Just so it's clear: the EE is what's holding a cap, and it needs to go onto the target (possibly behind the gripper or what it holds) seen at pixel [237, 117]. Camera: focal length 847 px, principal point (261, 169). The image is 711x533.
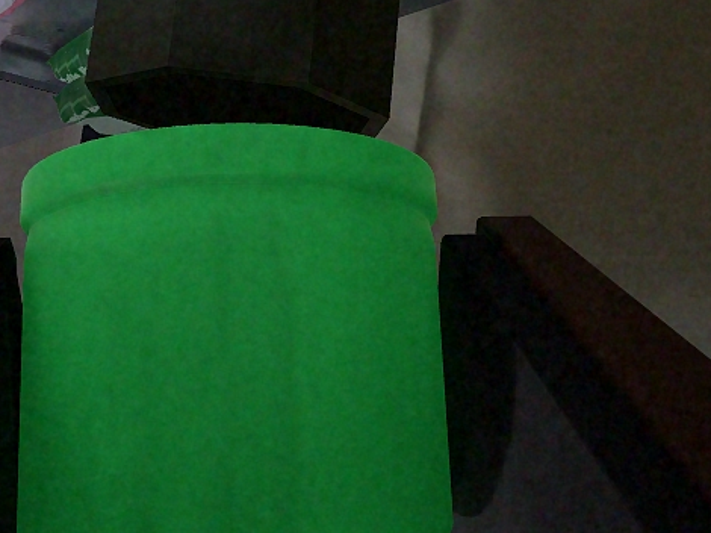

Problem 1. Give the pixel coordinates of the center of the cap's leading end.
(230, 190)
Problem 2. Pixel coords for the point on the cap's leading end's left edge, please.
(25, 193)
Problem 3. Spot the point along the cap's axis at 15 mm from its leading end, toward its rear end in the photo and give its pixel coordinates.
(234, 396)
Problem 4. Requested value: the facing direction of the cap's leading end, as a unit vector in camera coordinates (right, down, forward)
[-0.03, -0.96, 0.29]
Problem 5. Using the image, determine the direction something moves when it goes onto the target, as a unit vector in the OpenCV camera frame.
[0.11, -0.98, 0.18]
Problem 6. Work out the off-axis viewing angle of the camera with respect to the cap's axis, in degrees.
74
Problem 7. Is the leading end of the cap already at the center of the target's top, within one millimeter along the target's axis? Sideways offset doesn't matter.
no
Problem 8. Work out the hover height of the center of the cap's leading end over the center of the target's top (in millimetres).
7
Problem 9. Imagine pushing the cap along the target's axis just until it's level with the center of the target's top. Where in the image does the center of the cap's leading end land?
(240, 107)
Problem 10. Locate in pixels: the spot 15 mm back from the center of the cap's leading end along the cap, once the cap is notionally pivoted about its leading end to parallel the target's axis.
(206, 394)
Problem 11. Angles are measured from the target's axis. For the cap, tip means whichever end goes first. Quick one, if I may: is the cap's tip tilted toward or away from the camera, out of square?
Away
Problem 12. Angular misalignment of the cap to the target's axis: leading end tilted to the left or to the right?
left
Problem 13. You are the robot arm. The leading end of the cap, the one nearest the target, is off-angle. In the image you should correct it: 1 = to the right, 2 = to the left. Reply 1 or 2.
1
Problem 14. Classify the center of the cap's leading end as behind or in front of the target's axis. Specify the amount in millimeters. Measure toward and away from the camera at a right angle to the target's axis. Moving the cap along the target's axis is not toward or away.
4 mm in front
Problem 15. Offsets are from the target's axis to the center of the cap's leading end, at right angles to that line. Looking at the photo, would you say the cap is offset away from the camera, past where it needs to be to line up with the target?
No
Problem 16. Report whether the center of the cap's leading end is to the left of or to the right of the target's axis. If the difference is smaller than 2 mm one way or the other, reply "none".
none
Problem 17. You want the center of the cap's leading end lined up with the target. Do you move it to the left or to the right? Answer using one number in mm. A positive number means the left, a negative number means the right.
0
